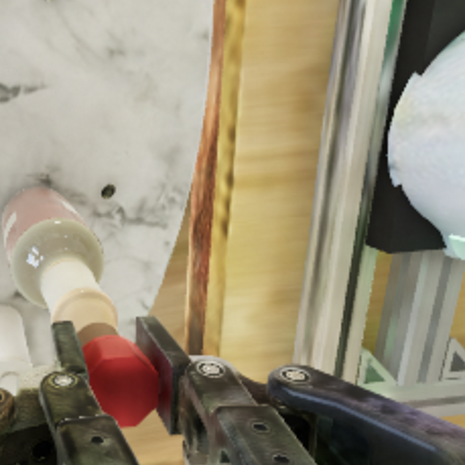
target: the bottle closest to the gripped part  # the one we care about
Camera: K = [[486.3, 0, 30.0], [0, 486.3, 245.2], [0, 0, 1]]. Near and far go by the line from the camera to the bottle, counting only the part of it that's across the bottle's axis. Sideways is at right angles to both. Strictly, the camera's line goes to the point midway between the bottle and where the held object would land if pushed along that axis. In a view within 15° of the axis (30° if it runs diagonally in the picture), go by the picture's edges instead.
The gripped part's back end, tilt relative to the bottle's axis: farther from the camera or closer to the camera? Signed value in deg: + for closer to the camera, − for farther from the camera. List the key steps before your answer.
If it were straight, the gripped part would be seen about 35° from end-on
It's seen about 30° from end-on
Its back end leans 35 - 30 = 5° closer to the camera, so its leading end points farther from the camera
=> 5
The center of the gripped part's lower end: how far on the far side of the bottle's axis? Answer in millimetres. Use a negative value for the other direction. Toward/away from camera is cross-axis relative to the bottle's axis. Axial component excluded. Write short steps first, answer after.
Leading end at (109, 369), bottle at (96, 344)
Gap along the axis ≈ 19.1 mm
Pushed straight on, it lands at (95, 340)
Its miss has a component of 3.9 px closer to the camera
Scale that way ≈ 2.44 px/mm
Offset = 3.9 / 2.44 = 1.6 mm
=> -1.6
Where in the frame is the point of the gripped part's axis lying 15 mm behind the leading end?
(120, 393)
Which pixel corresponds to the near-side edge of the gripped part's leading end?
(94, 338)
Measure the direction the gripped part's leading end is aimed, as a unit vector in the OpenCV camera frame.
[-0.06, -0.22, 0.97]
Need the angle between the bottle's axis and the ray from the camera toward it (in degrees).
32 degrees
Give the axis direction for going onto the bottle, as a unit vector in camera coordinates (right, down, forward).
[-0.11, -0.30, 0.95]
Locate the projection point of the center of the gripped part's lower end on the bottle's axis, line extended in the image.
(110, 373)
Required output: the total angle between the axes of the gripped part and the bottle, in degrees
5 degrees
